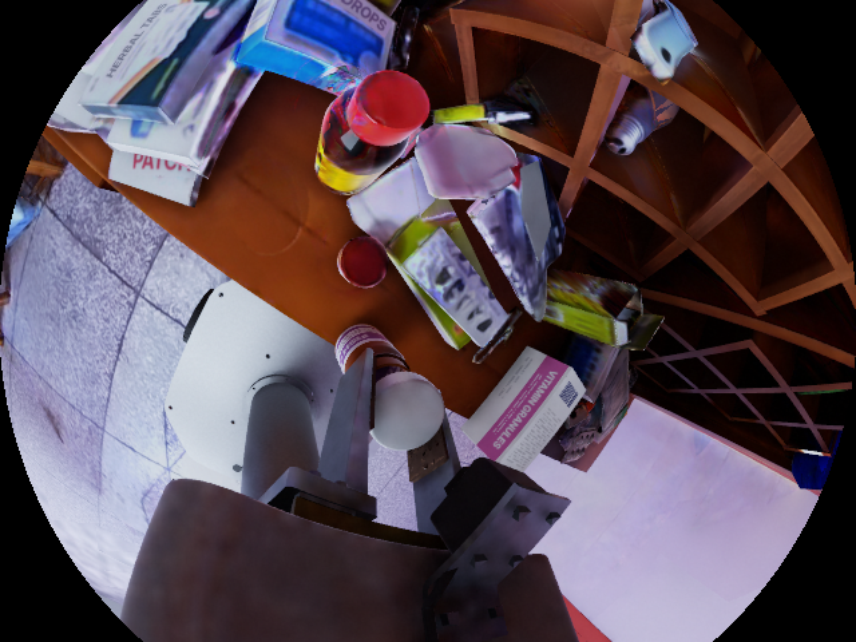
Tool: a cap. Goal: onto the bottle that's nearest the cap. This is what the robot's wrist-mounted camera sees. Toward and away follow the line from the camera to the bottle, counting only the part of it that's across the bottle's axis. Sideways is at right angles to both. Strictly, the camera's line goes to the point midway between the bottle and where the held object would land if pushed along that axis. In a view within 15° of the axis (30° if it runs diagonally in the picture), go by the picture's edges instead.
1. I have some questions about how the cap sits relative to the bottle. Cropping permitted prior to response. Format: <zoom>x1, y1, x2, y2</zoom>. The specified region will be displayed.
<zoom>340, 340, 480, 480</zoom>
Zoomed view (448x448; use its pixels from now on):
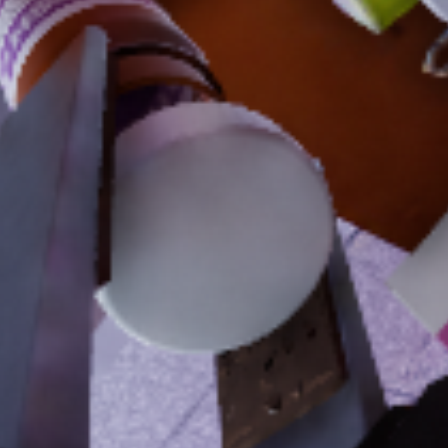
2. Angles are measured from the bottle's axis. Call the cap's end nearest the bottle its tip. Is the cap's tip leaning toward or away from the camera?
It's leaning away from the camera.
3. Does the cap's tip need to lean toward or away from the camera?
It needs to lean toward the camera.
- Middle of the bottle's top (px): (154, 160)
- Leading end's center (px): (196, 216)
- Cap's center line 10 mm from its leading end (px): (217, 245)
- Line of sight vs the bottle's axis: 33.8°
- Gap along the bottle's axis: 18.7 mm
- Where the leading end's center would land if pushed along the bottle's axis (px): (156, 159)
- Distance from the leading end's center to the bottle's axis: 0.4 mm
